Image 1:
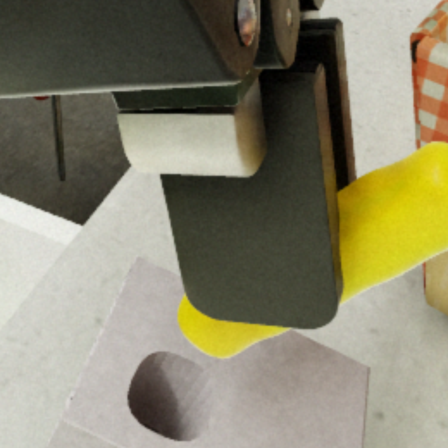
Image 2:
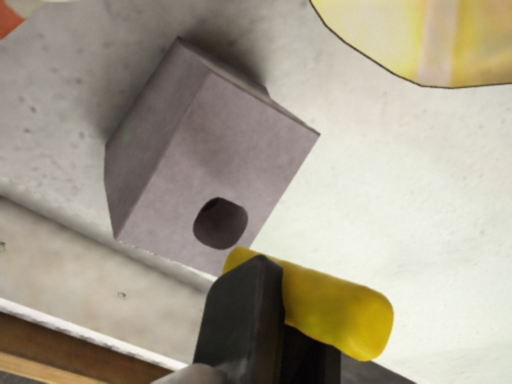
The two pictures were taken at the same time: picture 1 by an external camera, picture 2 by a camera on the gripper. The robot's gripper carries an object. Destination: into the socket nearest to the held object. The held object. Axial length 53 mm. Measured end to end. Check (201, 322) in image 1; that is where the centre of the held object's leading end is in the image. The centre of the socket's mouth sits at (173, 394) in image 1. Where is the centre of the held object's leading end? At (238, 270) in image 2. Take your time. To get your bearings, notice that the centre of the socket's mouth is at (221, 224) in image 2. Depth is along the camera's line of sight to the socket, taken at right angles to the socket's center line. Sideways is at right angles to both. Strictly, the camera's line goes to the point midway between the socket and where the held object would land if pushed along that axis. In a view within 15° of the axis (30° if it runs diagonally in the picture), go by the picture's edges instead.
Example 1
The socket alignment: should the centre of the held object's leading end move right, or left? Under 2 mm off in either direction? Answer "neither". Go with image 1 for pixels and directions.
right
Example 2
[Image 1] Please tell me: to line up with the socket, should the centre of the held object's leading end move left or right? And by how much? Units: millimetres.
2.6 mm right
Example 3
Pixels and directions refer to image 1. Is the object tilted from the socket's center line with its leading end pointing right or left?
left
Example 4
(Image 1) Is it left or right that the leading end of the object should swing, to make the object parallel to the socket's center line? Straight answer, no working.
right
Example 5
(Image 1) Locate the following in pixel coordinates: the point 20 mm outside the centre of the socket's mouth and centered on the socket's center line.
(211, 336)
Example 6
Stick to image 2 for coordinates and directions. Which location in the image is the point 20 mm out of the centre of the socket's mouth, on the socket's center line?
(240, 257)
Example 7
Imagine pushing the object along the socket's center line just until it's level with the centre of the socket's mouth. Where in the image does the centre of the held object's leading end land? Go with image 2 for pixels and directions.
(217, 231)
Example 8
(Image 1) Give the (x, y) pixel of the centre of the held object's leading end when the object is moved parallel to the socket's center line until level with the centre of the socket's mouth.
(160, 389)
